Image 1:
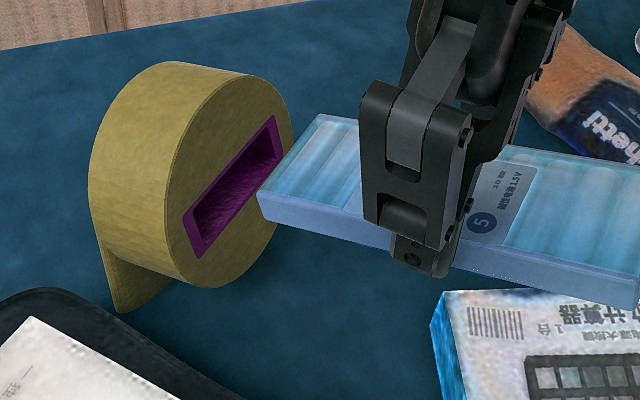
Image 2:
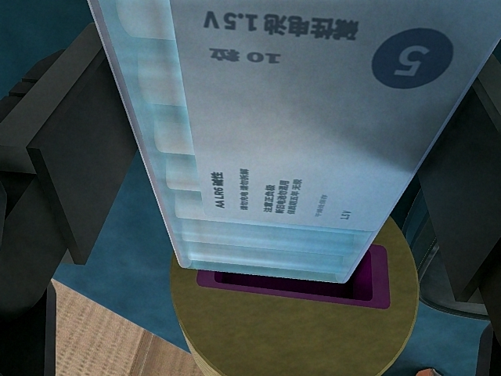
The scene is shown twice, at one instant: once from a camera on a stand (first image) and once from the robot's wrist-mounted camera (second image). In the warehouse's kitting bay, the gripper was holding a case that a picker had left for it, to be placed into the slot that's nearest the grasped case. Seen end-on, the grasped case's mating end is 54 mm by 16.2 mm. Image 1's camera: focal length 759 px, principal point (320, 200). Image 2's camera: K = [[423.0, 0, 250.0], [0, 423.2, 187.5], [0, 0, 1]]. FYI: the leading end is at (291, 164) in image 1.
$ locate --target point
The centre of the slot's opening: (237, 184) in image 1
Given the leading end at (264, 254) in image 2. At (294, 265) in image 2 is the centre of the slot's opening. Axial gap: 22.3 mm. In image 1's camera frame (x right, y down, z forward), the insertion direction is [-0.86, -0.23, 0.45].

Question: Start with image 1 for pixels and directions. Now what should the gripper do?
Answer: Swing the case's back end 2 deg down in the image and 3 deg away from the camera, pivoting on its leading end. Shift the case 13.9 mm down in the image and 2.2 mm towards the camera. Then guide it straight in.
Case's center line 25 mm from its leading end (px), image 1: (342, 174)
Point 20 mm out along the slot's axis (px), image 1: (275, 194)
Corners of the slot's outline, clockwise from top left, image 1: (267, 124), (276, 160), (204, 247), (191, 211)
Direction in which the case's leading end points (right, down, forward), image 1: [-0.85, -0.19, 0.49]
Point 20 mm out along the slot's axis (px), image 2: (300, 241)
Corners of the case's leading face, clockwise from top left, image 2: (187, 226), (345, 241), (346, 285), (179, 268)
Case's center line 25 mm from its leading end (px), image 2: (268, 220)
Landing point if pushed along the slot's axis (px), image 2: (261, 280)
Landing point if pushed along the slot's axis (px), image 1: (247, 153)
